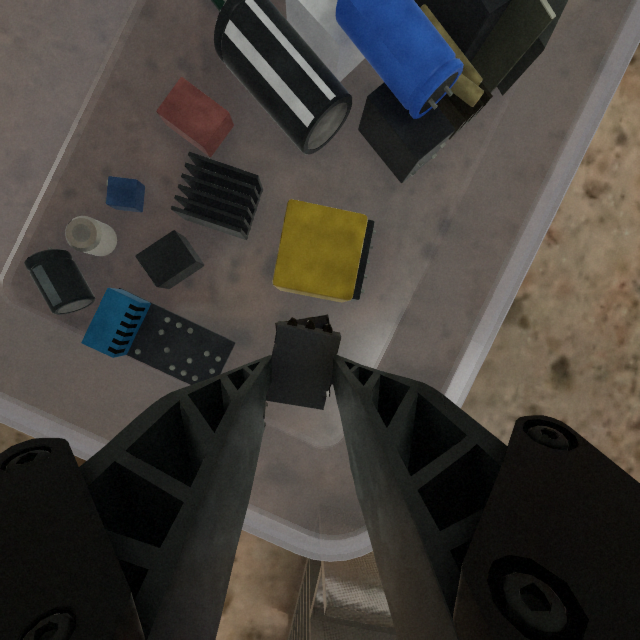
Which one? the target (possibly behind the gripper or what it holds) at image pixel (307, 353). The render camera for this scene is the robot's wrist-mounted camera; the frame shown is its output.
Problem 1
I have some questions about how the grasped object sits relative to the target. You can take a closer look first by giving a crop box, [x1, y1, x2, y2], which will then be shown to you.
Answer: [260, 290, 410, 440]
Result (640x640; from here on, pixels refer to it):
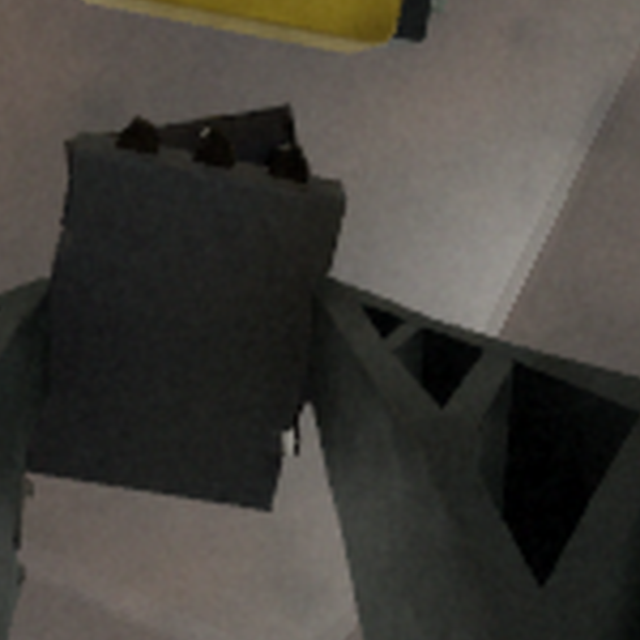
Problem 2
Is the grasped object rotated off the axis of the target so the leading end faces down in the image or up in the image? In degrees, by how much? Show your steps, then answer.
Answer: Leading end at [177, 312]
10 mm back along its center line: [176, 372]
If it were straight, that would be at [174, 335]
The difference has a component of 37.6 px down in the image
At about 14.56 px/mm, that's 37.6 / 14.56 = 2.6 mm
Its tail end leans asin(2.6 / 10) = 15° that way, so its leading end points up in the image
Answer: Up, 15°
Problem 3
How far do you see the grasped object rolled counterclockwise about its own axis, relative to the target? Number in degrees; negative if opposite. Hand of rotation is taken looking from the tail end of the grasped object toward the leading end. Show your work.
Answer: Across its leading end, its midline runs from [49, 289] to [302, 334]
Matched to the target, that would run from [49, 331] to [304, 292]
So it's rolled about 20° clockwise
Answer: -20
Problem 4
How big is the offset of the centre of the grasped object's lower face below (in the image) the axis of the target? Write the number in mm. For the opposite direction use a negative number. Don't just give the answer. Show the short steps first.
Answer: Leading end at [177, 312], target at [201, 271]
Gap along the axis ≈ 12.0 mm
Pushed straight on, it lands at [179, 289]
Its miss has a component of 18.1 px down in the image
Scale that way ≈ 11.78 px/mm
Offset = 18.1 / 11.78 = 1.5 mm
Answer: 1.5
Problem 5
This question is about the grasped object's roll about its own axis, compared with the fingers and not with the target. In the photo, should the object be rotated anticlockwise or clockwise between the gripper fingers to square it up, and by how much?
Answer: It should be rotated 12° anticlockwise between the fingers.
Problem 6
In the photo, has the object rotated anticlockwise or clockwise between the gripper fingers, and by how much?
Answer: It has rotated 12° clockwise between the fingers.
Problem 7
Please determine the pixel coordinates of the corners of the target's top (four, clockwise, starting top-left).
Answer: [61, 138], [293, 102], [338, 401], [108, 439]
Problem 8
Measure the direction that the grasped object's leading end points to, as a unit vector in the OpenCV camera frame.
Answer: [-0.05, -0.28, 0.96]
